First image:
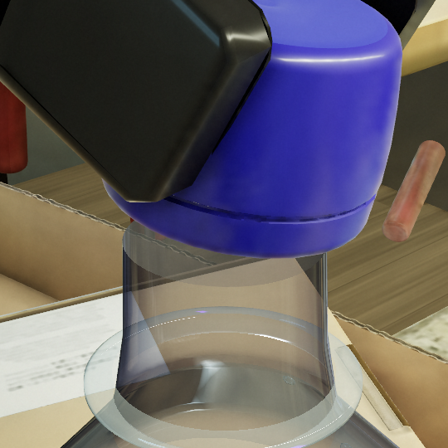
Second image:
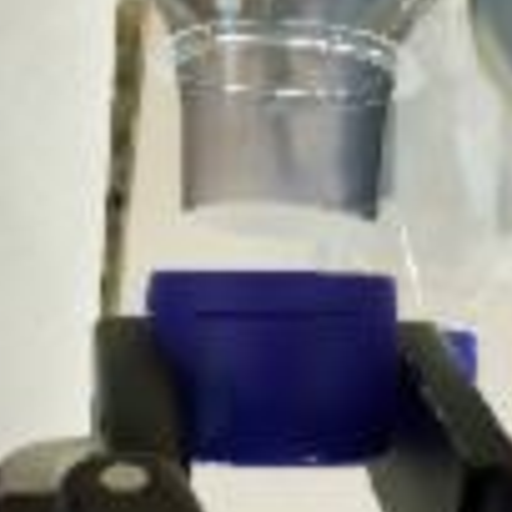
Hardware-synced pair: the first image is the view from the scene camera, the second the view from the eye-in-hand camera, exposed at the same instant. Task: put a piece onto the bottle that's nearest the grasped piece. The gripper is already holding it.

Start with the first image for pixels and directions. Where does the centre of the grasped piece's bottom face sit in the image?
(236, 197)
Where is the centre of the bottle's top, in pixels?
(225, 238)
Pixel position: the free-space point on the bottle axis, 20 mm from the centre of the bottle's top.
(224, 65)
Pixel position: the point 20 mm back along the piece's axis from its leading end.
(263, 19)
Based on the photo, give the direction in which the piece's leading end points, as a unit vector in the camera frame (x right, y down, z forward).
[-0.23, 0.82, 0.52]
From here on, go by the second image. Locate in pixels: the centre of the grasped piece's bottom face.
(271, 271)
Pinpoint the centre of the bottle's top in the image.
(278, 222)
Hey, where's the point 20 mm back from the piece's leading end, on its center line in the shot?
(269, 441)
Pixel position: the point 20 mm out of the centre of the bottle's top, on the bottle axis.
(269, 394)
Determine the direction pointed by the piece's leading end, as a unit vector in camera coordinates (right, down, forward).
[0.00, -0.99, -0.13]
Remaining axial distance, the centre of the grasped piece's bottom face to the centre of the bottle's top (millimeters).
6 mm
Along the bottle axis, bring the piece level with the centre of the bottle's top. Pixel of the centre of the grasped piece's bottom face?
(274, 225)
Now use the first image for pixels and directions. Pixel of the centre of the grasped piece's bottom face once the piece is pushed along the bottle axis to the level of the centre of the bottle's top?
(236, 243)
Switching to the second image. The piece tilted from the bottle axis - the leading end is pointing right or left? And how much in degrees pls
left, 3 degrees
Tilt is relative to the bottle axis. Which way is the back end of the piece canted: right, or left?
It's canted right.
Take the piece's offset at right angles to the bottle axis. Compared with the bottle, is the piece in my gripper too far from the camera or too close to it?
It's too far from the camera.
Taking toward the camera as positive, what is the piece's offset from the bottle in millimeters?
-2 mm
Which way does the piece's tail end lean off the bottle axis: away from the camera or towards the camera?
away
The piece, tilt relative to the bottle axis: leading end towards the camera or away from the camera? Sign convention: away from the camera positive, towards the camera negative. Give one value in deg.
-7
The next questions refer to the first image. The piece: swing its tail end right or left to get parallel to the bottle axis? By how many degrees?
left, 8 degrees
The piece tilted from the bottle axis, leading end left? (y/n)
yes
